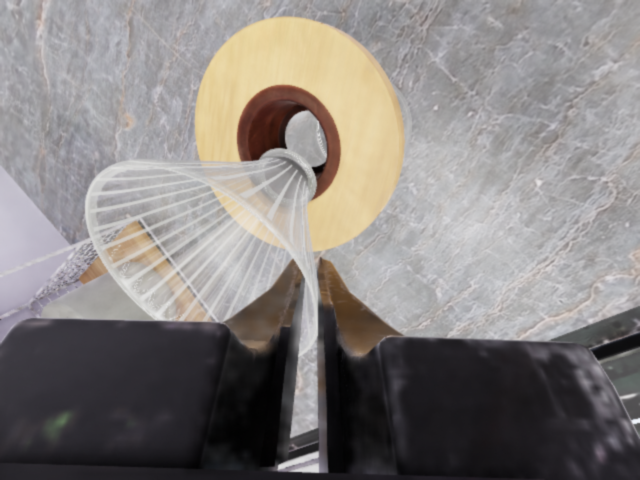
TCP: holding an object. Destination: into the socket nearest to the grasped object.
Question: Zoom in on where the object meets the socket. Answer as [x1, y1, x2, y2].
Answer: [60, 30, 380, 350]
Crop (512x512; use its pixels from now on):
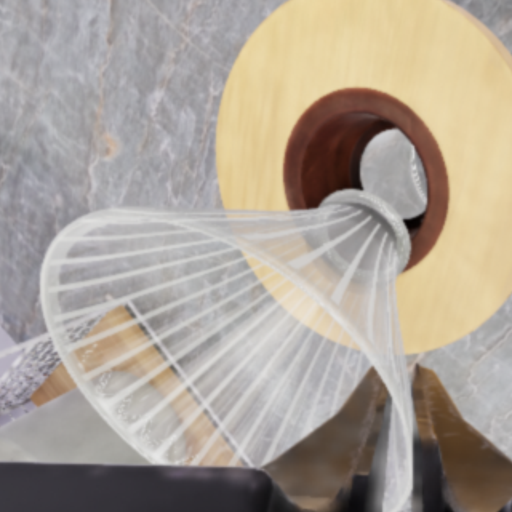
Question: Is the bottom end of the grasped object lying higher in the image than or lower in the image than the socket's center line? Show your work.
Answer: Leading end at (363, 236), socket at (361, 188)
Gap along the axis ≈ 8.5 mm
Pushed straight in, it lands at (375, 230)
Its miss has a component of 44.1 px down in the image
Scale that way ≈ 3.08 px/mm
Offset = 44.1 / 3.08 = 14.3 mm
Answer: Lower
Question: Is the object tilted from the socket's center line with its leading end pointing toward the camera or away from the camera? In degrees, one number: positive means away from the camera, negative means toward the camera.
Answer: -4
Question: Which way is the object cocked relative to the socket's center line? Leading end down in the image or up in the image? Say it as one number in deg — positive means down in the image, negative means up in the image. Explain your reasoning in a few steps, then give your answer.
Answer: Leading end at (363, 236)
50 mm back along its center line: (284, 327)
If it were straight, that would be at (270, 282)
The difference has a component of 47.8 px down in the image
At about 3.87 px/mm, that's 47.8 / 3.87 = 12.4 mm
Its back end leans asin(12.4 / 50) = 14° that way, so its leading end points up in the image
Answer: -14
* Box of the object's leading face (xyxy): [317, 187, 411, 280]
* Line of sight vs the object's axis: 39 degrees
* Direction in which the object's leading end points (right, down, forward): [0.35, -0.60, 0.72]
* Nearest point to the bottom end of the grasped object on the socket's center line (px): (348, 193)
